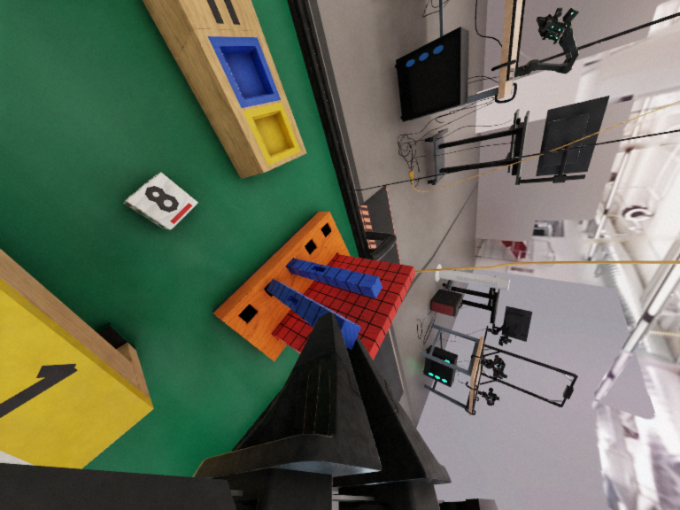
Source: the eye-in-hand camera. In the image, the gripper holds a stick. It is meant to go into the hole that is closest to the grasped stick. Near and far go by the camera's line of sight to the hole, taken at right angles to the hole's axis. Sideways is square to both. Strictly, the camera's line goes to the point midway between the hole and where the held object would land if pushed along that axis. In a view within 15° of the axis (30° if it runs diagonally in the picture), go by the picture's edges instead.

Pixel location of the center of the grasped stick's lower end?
[274, 286]

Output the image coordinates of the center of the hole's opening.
[272, 288]

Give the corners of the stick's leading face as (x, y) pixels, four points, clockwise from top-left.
[272, 278], [283, 283], [277, 294], [266, 290]

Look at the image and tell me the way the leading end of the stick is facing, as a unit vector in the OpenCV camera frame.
[-0.56, -0.07, 0.83]

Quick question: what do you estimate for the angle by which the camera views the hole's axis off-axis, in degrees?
35

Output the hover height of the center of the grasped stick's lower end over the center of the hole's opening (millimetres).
4.7

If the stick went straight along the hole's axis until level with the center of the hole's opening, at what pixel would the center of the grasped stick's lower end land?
[272, 285]

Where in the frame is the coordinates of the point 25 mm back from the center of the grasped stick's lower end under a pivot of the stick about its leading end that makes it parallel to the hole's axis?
[288, 291]

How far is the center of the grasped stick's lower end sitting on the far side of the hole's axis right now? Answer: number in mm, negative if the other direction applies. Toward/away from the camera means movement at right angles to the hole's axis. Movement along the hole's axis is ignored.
-1.7

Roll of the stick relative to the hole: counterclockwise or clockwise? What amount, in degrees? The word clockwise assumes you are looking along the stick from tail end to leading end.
22° counterclockwise

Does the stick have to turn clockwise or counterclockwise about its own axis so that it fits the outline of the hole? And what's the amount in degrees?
22° clockwise

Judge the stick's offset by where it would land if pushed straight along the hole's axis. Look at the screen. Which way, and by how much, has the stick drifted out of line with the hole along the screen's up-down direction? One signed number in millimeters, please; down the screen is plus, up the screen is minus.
-2.4 mm

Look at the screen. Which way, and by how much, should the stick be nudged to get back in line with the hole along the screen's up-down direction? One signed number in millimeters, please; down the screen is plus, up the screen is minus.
+2.4 mm

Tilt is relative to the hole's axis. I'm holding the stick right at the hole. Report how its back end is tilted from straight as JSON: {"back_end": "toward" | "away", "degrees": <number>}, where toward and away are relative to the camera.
{"back_end": "toward", "degrees": 15}

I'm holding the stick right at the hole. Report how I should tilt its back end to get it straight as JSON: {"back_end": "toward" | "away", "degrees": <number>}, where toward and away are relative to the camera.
{"back_end": "away", "degrees": 15}

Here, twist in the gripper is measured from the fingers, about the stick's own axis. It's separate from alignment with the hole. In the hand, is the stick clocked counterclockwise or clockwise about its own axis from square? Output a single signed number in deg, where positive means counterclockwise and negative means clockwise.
9
